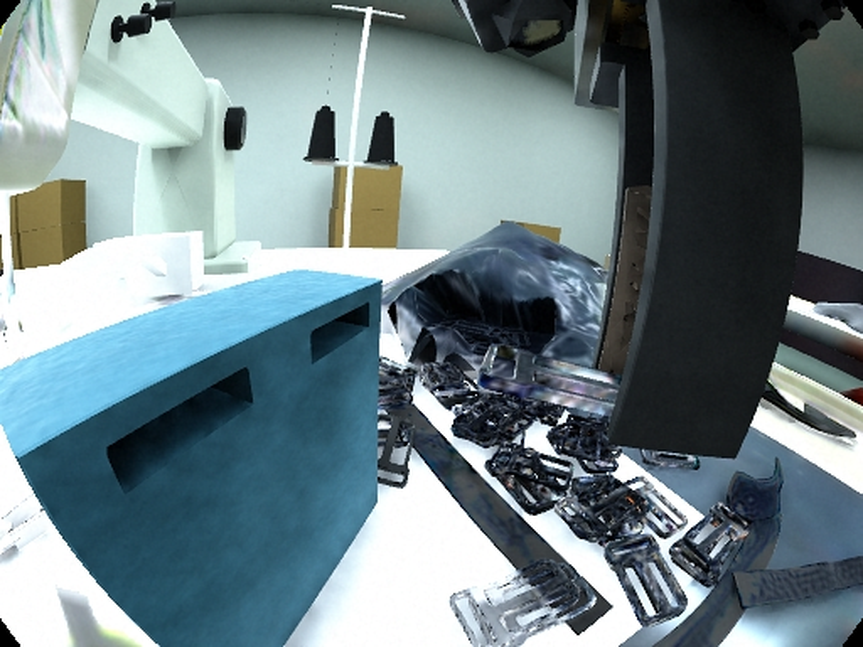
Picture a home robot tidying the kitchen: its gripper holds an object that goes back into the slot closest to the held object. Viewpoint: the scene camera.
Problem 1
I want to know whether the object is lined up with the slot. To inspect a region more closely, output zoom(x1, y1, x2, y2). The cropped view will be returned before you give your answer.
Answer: zoom(200, 70, 640, 510)
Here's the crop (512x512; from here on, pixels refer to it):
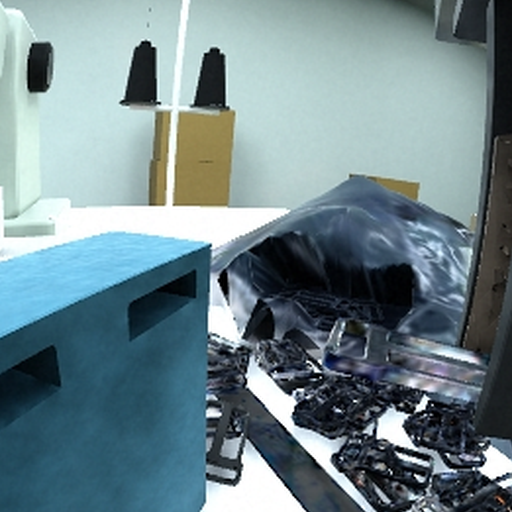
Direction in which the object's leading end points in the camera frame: [-0.95, -0.23, 0.22]
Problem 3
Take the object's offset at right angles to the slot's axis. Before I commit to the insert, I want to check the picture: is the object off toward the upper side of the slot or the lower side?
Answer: It's off toward the lower side in the picture.
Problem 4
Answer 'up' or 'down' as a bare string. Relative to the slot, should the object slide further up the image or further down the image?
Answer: up
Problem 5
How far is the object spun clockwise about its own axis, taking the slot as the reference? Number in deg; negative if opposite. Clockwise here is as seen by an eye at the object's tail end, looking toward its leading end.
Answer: +4
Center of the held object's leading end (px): (329, 337)
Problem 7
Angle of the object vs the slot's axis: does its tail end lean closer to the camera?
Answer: No
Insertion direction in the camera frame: [-0.95, -0.16, 0.25]
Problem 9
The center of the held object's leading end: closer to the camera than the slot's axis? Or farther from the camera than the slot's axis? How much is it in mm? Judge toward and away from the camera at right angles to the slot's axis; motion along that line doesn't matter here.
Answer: 1 mm closer
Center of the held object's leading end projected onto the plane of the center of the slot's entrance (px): (164, 305)
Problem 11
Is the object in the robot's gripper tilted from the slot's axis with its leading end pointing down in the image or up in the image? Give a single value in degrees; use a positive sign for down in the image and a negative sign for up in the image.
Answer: -4
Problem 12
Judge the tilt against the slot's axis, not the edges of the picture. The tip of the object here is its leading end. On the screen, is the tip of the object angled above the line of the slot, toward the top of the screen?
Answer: Yes
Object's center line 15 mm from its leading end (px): (413, 358)
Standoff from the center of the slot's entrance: 32 mm
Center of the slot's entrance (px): (166, 300)
